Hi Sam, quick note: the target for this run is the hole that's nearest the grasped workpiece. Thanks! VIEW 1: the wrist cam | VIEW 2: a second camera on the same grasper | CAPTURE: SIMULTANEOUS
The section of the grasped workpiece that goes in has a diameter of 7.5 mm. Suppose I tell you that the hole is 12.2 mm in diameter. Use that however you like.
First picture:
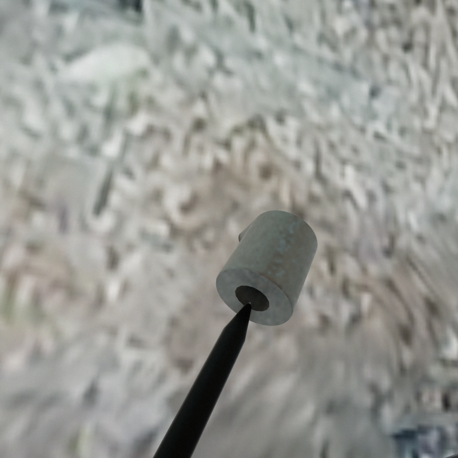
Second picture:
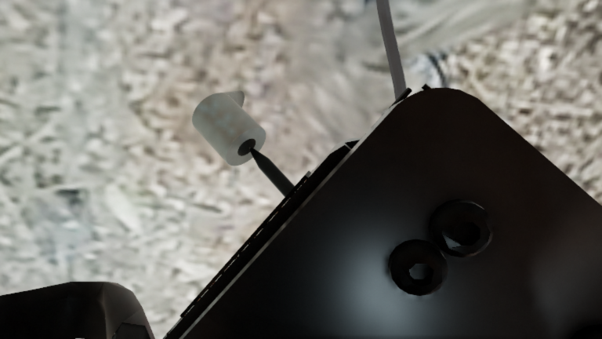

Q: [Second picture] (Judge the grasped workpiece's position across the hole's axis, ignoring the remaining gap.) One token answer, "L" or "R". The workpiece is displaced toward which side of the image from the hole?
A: R

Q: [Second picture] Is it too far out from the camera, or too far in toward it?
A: Too far out from the camera, 1.2 mm.

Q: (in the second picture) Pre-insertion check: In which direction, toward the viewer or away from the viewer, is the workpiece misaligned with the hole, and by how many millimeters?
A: Away from the viewer, 1.2 mm

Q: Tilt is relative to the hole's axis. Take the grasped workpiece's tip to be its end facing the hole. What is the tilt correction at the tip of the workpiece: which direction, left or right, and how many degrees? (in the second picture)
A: Left, 2°

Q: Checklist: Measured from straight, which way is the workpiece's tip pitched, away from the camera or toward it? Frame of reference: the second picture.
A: The tip is pitched 3° away from the camera.
